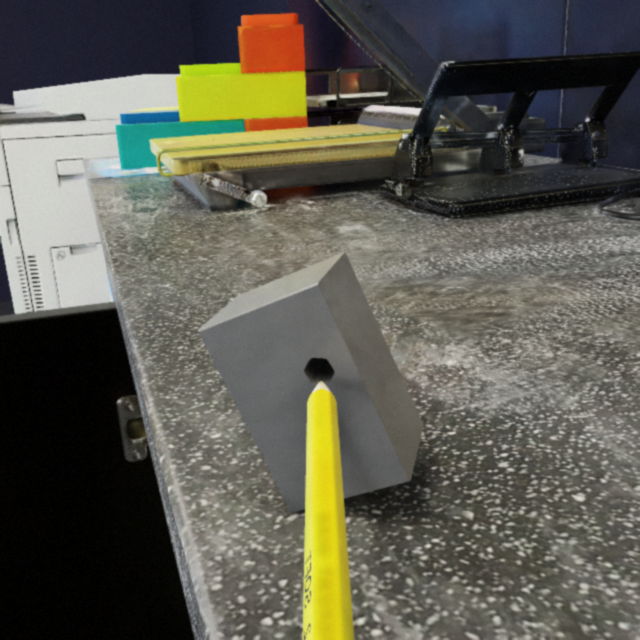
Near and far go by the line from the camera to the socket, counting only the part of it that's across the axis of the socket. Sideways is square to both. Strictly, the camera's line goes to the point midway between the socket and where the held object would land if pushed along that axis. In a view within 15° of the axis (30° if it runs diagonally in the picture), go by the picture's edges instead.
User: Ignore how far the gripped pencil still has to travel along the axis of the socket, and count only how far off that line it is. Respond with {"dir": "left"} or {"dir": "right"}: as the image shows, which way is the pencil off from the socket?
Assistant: {"dir": "right"}
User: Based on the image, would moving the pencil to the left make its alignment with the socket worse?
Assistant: No
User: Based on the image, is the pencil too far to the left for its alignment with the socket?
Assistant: No
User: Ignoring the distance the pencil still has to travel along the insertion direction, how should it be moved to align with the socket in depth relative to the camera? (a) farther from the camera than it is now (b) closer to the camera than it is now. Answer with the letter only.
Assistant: b
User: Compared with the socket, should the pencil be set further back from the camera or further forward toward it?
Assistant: Further forward
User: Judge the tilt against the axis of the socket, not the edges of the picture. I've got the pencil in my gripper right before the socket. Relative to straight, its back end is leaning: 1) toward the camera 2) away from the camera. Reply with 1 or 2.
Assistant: 1
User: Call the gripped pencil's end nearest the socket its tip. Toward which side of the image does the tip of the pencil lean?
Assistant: Left
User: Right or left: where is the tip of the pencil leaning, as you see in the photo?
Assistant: left
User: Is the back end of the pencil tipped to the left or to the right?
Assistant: right
